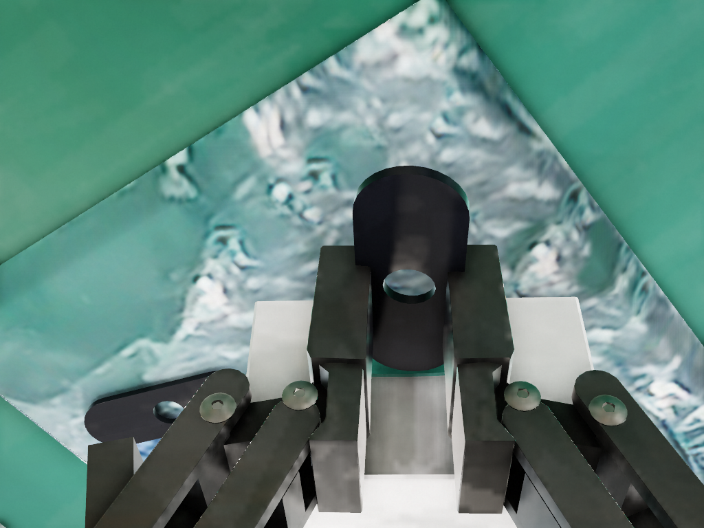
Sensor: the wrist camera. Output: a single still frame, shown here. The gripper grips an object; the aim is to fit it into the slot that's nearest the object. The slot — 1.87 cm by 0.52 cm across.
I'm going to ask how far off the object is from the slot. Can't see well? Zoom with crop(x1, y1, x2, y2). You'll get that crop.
crop(280, 70, 600, 390)
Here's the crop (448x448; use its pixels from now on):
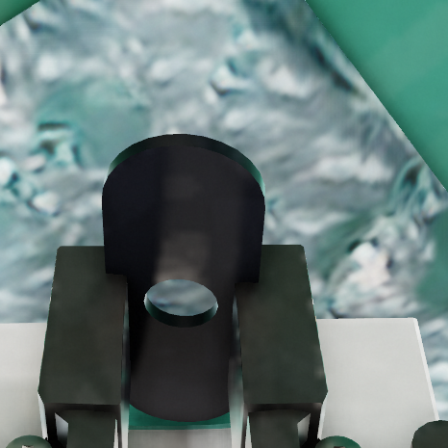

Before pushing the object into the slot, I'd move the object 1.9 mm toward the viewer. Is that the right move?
No. That move goes the wrong way. Twist the object 6° anticlockwise, as seen from its tail end. Shift the object 1.9 mm away from the viewer. Then push it straight in.

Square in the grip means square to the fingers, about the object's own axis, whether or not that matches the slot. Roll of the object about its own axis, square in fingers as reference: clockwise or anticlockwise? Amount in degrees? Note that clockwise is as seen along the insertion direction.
clockwise, 5°

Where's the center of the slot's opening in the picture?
(172, 407)

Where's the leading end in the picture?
(179, 415)

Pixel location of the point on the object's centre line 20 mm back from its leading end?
(181, 304)

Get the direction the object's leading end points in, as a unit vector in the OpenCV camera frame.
[0.04, 0.67, 0.74]

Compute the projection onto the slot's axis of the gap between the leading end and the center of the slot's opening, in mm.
1.0 mm

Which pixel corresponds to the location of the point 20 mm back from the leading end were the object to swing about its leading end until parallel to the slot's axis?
(181, 303)
